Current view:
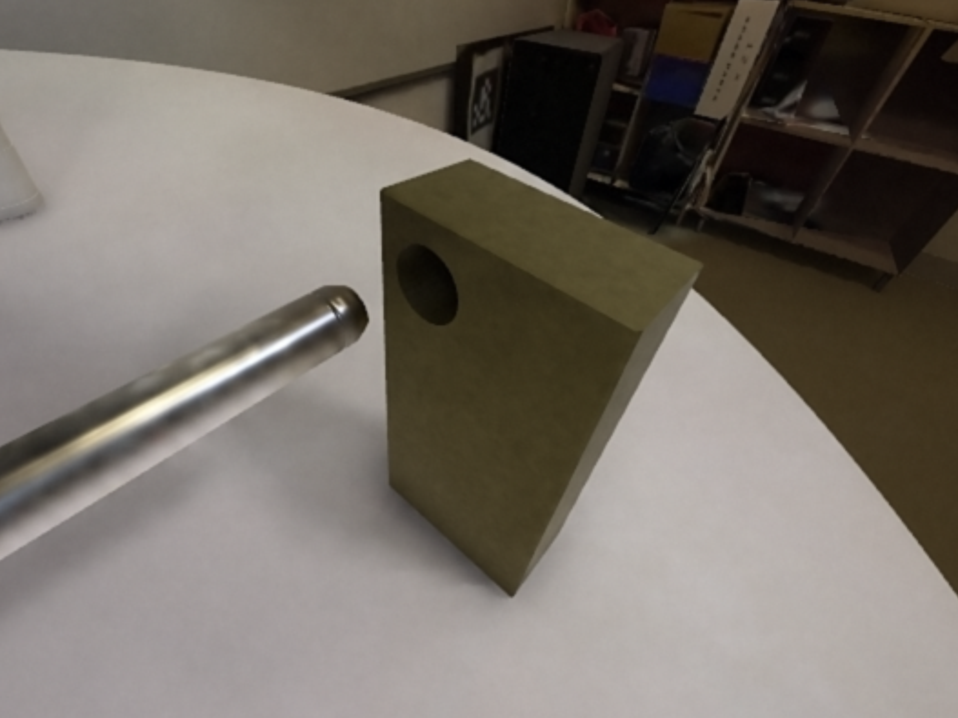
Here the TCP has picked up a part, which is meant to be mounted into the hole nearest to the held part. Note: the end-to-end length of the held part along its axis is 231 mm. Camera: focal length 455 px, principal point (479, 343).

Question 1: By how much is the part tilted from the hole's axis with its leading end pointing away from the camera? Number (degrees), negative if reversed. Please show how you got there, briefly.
If it were straight, the part would be seen about 62° from end-on
It's seen about 63° from end-on
Its back end leans 63 - 62 = 1° farther from the camera, so its leading end points closer to the camera
Answer: -1
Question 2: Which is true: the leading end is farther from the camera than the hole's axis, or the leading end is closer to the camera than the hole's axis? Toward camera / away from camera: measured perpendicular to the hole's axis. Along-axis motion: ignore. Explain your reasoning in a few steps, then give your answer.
Leading end at (358, 304), hole at (426, 286)
Gap along the axis ≈ 10.4 mm
Pushed straight in, it lands at (402, 281)
Its miss has a component of 18.7 px farther from the camera
Scale that way ≈ 3.12 px/mm
Offset = 18.7 / 3.12 = 6.0 mm
Answer: Farther
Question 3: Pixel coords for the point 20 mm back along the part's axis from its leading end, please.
(248, 359)
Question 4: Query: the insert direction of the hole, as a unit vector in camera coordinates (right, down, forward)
[0.63, -0.47, 0.61]
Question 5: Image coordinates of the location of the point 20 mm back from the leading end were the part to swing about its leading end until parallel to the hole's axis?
(250, 361)
